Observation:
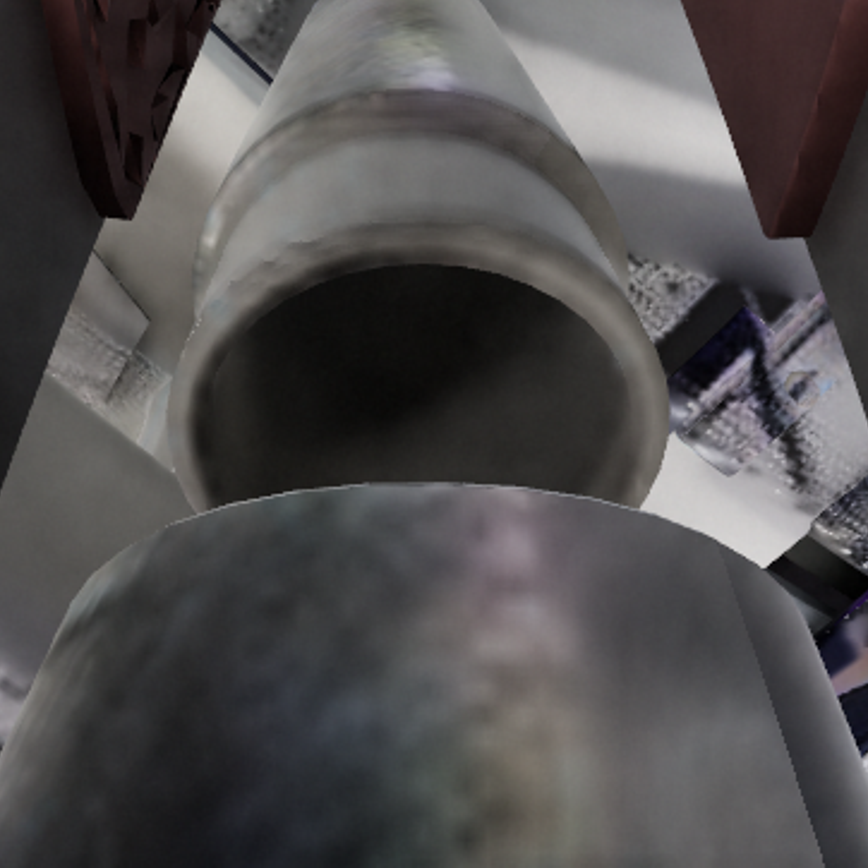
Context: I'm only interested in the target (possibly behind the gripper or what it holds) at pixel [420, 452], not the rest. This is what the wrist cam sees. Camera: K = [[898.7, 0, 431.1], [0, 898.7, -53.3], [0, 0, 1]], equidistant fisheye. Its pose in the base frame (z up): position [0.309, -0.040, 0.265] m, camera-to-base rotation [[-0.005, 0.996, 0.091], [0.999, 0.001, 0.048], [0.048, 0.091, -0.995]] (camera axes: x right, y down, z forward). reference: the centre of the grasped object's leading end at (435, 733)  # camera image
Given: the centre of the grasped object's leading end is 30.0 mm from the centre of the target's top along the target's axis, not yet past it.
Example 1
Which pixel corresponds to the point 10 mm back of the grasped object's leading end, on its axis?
(432, 827)

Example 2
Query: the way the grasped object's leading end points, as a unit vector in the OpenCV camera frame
[0.02, -0.13, 0.99]

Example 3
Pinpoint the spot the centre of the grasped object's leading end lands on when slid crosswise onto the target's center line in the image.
(435, 667)

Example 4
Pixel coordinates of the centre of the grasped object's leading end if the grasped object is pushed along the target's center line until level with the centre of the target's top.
(421, 520)

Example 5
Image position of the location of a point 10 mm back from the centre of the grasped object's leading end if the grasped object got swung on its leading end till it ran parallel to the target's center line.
(441, 825)

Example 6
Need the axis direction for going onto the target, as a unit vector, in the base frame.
[0.00, 0.00, -1.00]

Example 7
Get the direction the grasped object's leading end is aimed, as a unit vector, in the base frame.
[-0.04, 0.07, -1.00]

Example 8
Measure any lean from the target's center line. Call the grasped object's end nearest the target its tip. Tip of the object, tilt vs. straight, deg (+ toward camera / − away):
2°

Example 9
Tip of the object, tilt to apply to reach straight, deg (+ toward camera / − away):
-2°

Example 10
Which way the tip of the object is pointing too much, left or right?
It points too much to the right.

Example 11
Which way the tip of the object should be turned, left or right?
It should be turned to the left.

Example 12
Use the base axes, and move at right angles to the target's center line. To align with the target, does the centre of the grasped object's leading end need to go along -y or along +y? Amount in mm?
0.1 mm -y

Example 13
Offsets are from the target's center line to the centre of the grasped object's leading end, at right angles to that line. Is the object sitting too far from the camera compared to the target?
Yes

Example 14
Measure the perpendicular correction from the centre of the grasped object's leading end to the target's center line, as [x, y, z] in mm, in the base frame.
[-10.0, -0.1, 0.0]

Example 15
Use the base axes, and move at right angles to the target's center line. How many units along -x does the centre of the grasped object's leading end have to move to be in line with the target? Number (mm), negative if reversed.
10.0
